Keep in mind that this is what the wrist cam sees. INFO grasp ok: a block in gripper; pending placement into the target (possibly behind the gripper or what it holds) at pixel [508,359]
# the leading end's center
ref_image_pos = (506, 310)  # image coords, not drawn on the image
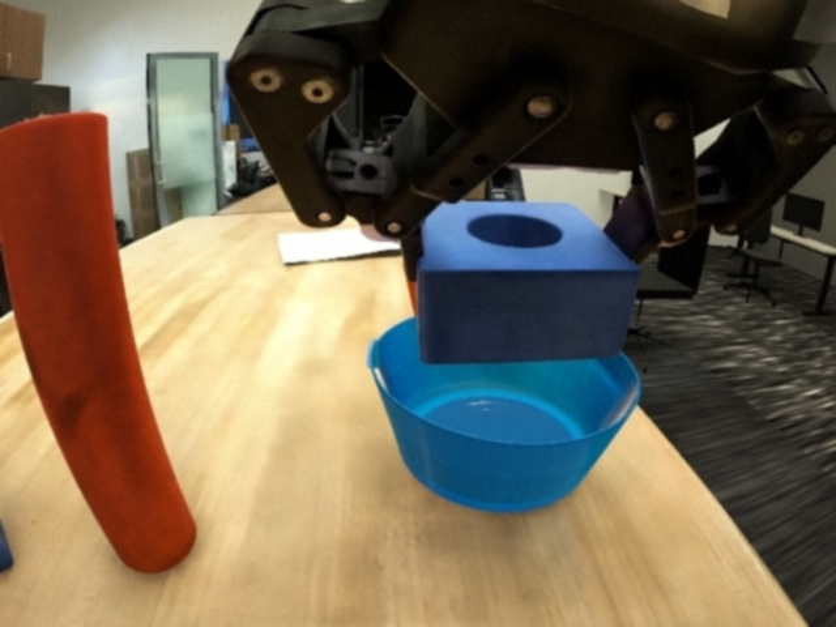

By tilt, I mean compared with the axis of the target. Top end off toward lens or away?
toward
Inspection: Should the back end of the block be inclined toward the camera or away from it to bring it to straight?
The back end should be inclined 8.7° away from the camera.
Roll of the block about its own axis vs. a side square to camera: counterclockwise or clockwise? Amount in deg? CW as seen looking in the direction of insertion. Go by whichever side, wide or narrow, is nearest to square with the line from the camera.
Counterclockwise, 13.1 degrees
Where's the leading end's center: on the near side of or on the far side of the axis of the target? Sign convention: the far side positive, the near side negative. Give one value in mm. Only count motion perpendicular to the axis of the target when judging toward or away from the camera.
3.9
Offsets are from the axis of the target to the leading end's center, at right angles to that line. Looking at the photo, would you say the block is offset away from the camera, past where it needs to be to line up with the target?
Yes
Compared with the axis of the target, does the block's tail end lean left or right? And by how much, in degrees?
Left, 0.4 degrees
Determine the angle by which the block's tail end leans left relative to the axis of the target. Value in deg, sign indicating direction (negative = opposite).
0.4
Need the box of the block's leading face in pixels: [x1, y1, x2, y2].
[415, 271, 622, 368]
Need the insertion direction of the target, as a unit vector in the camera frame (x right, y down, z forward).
[-0.02, 0.92, 0.38]
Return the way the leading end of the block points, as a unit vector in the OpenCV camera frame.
[0.02, 0.86, 0.51]
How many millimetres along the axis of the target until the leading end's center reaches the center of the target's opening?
21.1 mm
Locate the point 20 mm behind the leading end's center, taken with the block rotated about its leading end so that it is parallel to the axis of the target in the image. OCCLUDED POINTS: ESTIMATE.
(510, 265)
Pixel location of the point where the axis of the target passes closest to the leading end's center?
(513, 314)
